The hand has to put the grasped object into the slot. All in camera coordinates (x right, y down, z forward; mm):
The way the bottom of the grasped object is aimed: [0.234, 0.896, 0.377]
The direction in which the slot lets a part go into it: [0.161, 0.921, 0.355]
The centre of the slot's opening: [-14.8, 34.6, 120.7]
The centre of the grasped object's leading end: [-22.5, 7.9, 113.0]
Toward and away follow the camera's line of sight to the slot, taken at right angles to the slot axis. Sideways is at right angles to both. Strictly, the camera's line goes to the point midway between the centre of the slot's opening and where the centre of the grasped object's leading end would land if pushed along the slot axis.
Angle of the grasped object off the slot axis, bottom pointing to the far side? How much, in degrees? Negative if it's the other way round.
0.5
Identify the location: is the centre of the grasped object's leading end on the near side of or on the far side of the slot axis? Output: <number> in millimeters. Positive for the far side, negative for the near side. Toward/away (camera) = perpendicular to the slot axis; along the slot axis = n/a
3
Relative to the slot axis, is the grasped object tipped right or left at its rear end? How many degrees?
4.6 deg left
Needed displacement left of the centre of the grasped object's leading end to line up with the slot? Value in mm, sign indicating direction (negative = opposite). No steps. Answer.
-2
